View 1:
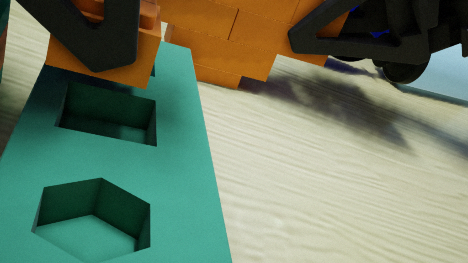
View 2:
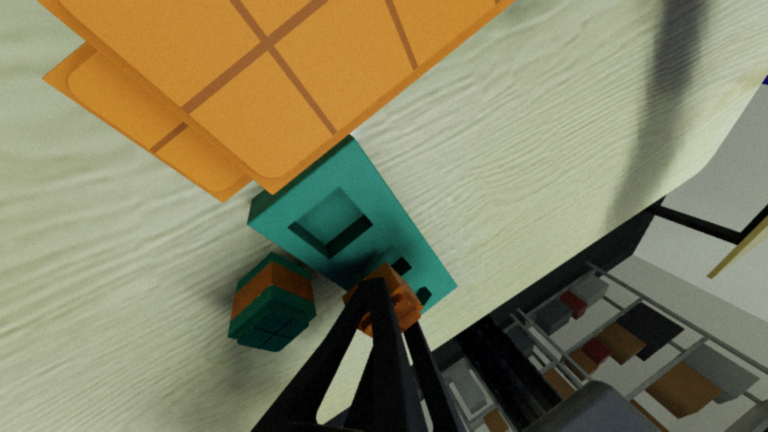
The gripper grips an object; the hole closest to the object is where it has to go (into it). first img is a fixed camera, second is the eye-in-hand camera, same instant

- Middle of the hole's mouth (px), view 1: [110, 111]
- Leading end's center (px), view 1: [101, 57]
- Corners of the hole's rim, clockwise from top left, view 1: [68, 80], [155, 100], [156, 146], [53, 126]
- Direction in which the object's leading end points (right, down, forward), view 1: [-0.35, 0.81, 0.46]
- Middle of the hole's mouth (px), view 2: [383, 271]
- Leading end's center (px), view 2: [377, 290]
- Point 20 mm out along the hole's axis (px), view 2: [395, 293]
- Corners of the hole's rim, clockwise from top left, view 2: [351, 275], [391, 244], [412, 267], [377, 295]
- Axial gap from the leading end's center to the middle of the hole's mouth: 15.8 mm
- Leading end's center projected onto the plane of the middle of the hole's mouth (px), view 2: [369, 272]
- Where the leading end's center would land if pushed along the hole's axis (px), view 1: [92, 96]
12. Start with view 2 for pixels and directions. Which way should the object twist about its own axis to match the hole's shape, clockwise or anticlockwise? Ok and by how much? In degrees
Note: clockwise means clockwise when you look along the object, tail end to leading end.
0.2 deg anticlockwise
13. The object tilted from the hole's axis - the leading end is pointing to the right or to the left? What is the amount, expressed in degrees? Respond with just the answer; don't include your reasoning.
1.0 deg left
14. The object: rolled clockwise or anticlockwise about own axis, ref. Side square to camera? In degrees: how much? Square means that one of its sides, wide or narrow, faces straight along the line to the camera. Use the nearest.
15.7 deg anticlockwise
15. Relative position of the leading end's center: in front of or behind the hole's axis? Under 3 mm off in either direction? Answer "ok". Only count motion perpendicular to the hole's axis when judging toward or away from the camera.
In front
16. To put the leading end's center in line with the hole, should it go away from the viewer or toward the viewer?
Away
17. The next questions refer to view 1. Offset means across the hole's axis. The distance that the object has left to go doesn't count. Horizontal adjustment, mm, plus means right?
7.2 mm
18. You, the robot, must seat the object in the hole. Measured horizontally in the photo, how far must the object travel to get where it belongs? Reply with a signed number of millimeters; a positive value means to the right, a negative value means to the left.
+7.2 mm
